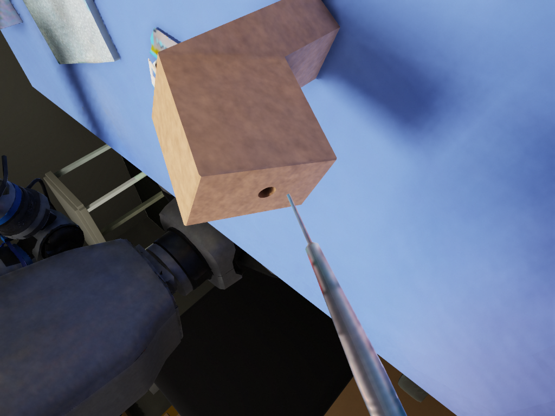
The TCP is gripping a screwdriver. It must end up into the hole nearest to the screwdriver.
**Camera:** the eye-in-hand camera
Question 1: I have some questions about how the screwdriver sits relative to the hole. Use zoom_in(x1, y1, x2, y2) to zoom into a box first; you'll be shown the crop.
zoom_in(210, 130, 370, 290)
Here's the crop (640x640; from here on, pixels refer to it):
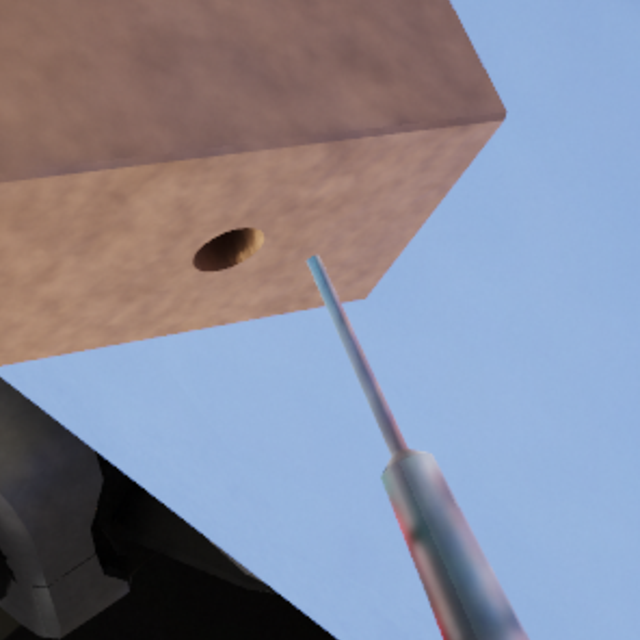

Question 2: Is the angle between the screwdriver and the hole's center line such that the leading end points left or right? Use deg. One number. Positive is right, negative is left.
-1

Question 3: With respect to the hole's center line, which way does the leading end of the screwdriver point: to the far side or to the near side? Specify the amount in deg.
0°

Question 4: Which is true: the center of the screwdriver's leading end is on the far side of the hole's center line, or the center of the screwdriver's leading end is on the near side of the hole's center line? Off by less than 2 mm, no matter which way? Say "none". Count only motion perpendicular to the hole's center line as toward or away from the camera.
near side
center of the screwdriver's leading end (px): (312, 258)
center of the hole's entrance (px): (228, 250)
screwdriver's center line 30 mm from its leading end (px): (464, 593)
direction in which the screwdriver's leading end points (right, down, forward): [-0.37, -0.85, 0.38]
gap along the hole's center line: 5.6 mm
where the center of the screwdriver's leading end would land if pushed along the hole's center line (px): (288, 202)
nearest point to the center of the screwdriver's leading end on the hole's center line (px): (250, 305)
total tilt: 1°
